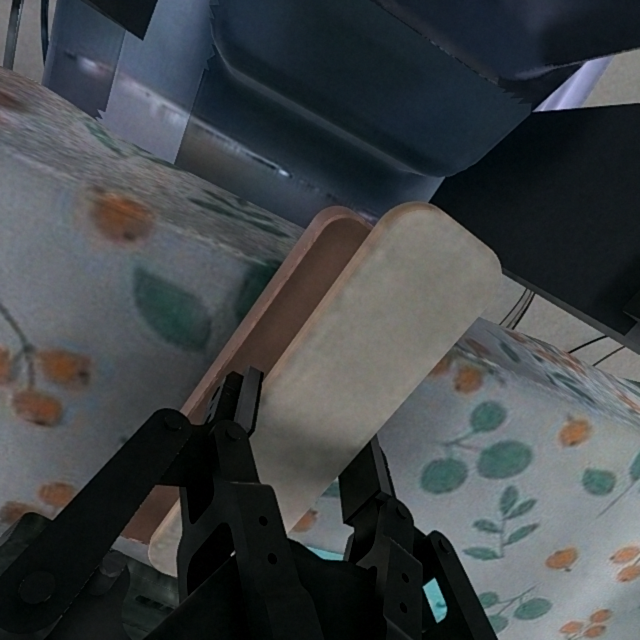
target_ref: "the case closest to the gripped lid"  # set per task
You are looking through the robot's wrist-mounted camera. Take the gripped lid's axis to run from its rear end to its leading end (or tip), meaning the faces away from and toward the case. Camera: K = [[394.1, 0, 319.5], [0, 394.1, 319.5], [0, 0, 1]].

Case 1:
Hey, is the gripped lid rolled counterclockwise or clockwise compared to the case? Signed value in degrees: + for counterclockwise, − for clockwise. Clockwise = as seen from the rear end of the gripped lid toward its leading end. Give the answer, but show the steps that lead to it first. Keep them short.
Across its leading end, its midline runs from [248, 401] to [351, 449]
Matched to the case, that would run from [248, 400] to [350, 450]
So it's rolled about 1° counterclockwise
Answer: 1
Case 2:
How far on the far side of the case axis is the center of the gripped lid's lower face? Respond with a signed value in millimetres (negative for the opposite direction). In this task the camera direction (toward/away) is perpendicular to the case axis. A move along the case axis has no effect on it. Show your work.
Leading end at [302, 427], case at [248, 414]
Gap along the axis ≈ 12.4 mm
Pushed straight on, it lands at [300, 408]
Its miss has a component of 3.5 px towards the camera
Scale that way ≈ 1.81 px/mm
Offset = 3.5 / 1.81 = 1.9 mm
Answer: -1.9
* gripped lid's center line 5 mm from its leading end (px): [303, 435]
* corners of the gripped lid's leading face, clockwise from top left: [405, 182], [511, 265], [237, 581], [139, 552]
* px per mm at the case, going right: 2.3
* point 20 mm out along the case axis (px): [246, 447]
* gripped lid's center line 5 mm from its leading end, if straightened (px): [303, 435]
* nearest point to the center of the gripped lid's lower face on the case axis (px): [247, 434]
